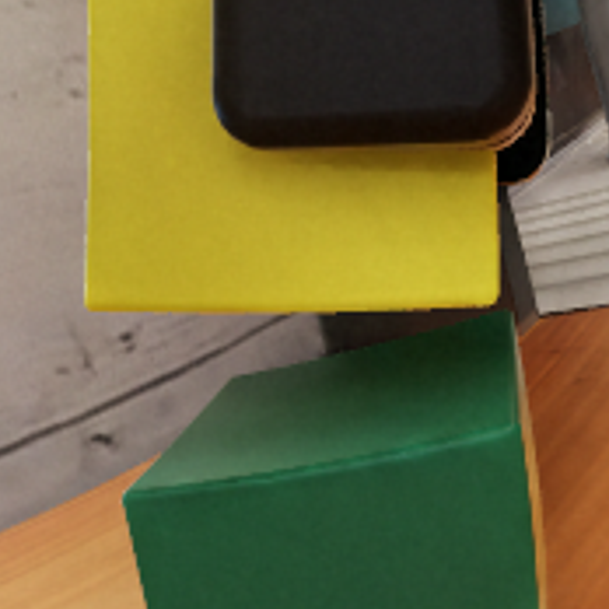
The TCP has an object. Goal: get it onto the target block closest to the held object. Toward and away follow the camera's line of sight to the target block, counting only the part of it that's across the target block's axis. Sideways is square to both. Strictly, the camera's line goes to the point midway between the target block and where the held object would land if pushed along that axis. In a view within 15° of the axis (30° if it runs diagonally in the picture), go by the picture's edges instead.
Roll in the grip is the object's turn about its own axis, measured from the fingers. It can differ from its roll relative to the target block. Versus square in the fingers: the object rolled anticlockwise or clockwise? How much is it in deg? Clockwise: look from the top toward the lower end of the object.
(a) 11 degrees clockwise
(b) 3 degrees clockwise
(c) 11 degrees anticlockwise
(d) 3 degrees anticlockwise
c

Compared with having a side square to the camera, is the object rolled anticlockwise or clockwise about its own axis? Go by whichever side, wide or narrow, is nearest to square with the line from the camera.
Clockwise

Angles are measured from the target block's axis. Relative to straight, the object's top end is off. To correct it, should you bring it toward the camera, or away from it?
toward

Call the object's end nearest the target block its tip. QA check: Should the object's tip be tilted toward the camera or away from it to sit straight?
The tip should be tilted 10° away from the camera.

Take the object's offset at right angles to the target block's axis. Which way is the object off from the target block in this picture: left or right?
left

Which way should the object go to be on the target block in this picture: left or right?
right

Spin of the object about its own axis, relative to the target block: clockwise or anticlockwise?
Anticlockwise

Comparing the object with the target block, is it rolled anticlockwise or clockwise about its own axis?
Anticlockwise
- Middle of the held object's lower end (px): [306, 307]
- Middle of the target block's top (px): [343, 396]
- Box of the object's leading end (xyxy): [80, 297, 499, 311]
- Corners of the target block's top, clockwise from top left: [227, 375], [512, 303], [522, 423], [114, 495]
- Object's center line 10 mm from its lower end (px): [307, 184]
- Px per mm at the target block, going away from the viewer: 3.5
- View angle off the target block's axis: 73 degrees
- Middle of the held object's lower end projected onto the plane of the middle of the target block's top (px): [326, 397]
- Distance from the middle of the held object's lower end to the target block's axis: 1.7 mm
